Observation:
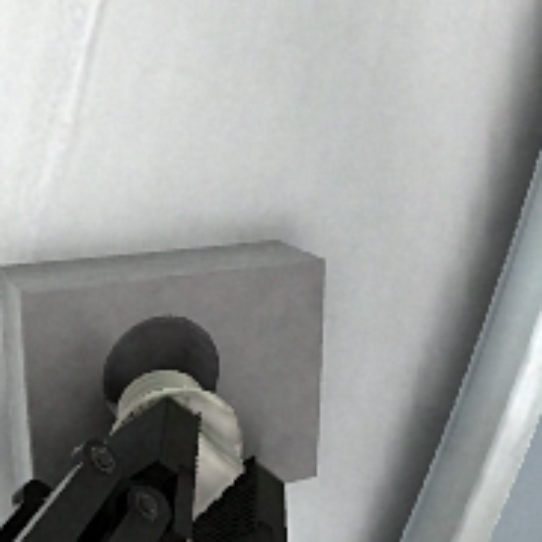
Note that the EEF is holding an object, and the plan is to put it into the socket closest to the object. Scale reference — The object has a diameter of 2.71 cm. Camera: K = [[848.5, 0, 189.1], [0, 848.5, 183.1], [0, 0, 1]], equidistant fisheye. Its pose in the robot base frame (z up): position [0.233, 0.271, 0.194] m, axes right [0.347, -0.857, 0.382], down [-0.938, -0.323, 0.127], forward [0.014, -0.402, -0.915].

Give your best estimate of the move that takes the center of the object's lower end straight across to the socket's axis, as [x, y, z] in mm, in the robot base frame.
[5.4, -1.2, 0.0]
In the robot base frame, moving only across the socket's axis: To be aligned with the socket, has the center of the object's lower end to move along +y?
no
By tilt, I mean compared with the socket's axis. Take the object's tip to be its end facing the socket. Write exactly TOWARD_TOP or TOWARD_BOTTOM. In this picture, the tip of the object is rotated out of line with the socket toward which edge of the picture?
TOWARD_TOP
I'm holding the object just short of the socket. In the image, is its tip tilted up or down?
Up
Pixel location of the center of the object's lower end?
[161, 407]
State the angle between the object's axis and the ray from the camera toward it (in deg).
31
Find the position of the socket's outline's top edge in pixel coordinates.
[161, 315]
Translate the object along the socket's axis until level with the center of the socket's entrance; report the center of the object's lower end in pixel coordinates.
[149, 395]
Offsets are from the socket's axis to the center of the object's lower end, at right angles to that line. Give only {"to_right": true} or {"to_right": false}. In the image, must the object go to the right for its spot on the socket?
{"to_right": true}
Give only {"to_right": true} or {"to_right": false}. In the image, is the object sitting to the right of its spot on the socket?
{"to_right": false}
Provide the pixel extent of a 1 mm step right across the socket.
4.2
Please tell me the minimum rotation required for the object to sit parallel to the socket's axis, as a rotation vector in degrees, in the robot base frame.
[7, 10, 0]
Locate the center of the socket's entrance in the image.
[162, 375]
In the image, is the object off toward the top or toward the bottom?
Bottom
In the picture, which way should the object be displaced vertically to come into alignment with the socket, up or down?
Up
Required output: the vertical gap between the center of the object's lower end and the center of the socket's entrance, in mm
7
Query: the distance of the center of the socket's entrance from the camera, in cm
19.3 cm
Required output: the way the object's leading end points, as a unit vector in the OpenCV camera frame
[-0.20, -0.25, 0.95]
